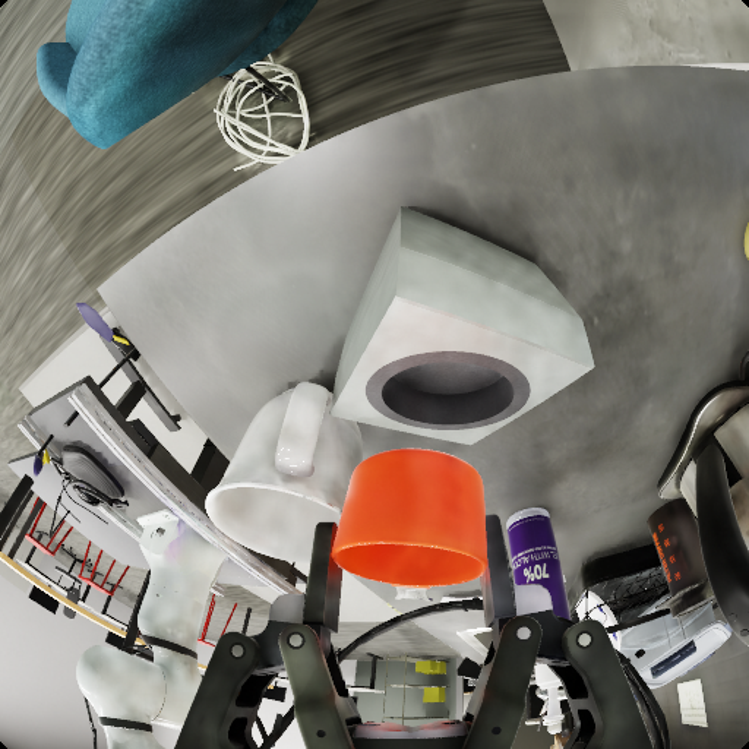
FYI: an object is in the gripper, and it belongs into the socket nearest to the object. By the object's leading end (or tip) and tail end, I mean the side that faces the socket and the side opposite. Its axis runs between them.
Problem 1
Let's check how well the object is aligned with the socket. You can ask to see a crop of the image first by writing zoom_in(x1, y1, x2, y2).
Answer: zoom_in(240, 320, 550, 630)
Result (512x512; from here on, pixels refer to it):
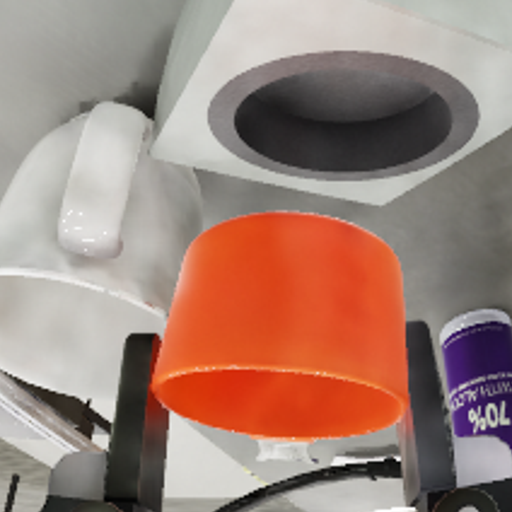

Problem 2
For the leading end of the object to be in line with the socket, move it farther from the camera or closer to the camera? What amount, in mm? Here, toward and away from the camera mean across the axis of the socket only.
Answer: 1.9 mm closer

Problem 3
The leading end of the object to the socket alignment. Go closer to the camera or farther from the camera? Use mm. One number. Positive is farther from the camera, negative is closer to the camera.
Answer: -1.9

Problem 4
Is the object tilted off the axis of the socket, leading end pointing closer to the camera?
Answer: no

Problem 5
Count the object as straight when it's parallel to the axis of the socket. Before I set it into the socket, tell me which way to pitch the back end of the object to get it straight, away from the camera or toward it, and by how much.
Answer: Away from the camera by 16°

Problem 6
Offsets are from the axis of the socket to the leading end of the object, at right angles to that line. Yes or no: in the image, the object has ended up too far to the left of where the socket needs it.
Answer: Yes

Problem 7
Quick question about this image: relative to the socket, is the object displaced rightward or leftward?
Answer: It's displaced leftward.
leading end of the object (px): (292, 267)
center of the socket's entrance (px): (343, 129)
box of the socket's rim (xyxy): [234, 68, 452, 172]
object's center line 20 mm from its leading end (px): (285, 345)
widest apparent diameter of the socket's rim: 218 px
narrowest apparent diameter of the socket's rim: 104 px
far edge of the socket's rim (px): (339, 172)
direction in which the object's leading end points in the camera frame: [0.14, -0.69, 0.71]
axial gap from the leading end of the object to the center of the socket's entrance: 35.9 mm
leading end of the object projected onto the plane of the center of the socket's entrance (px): (299, 131)
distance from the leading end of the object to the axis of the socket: 11.4 mm
